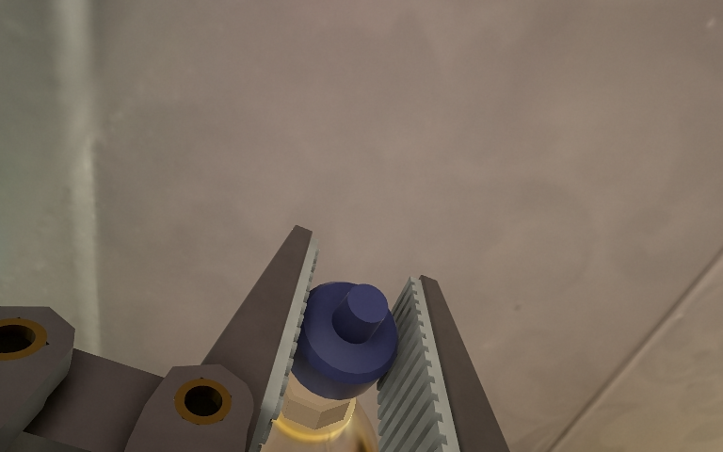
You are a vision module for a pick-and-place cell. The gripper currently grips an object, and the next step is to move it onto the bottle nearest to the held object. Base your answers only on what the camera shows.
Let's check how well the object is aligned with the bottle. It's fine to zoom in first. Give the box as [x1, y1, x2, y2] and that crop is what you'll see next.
[190, 210, 420, 440]
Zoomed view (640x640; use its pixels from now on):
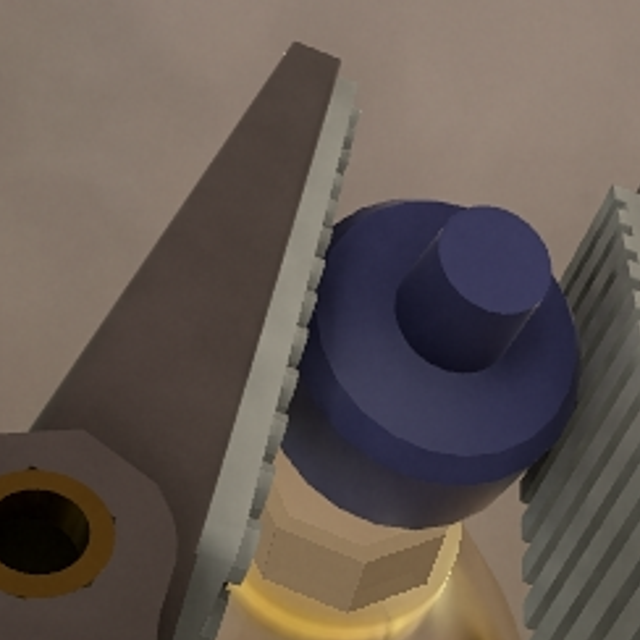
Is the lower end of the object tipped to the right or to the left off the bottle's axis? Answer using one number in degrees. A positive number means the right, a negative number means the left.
-9
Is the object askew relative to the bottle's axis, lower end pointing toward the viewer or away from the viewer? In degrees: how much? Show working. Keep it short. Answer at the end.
Lower end at (403, 381)
20 mm back along its center line: (486, 271)
If it were straight, that would be at (461, 206)
The difference has a component of 43.4 px toward the viewer
At about 8.25 px/mm, that's 43.4 / 8.25 = 5.3 mm
Its top leans asin(5.3 / 20) = 15° that way, so its lower end points away from the viewer
So: Away, 15°
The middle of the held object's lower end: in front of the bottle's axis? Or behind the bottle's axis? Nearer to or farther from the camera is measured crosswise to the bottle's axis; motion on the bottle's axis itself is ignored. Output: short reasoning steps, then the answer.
Lower end at (403, 381), bottle at (359, 458)
Gap along the axis ≈ 6.4 mm
Pushed straight on, it lands at (387, 430)
Its miss has a component of 35.7 px away from the viewer
Scale that way ≈ 9.08 px/mm
Offset = 35.7 / 9.08 = 3.9 mm
So: Behind
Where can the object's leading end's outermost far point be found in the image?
(445, 268)
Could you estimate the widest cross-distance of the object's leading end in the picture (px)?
291 px
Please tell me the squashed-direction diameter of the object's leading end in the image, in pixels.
258 px
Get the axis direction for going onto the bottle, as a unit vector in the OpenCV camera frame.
[-0.26, 0.83, 0.50]
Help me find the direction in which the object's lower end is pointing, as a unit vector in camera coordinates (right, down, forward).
[-0.35, 0.62, 0.70]
